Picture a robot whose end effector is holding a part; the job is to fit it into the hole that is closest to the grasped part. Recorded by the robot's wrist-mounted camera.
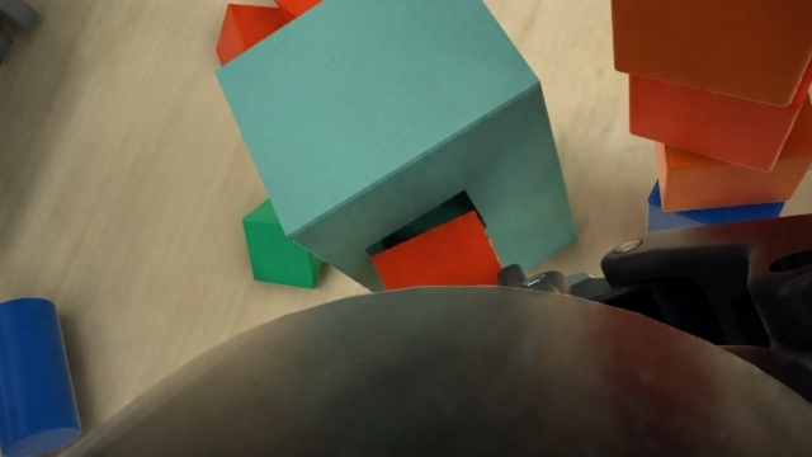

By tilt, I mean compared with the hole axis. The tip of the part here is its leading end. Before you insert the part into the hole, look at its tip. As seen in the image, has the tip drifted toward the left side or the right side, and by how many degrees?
The right side, 6 degrees
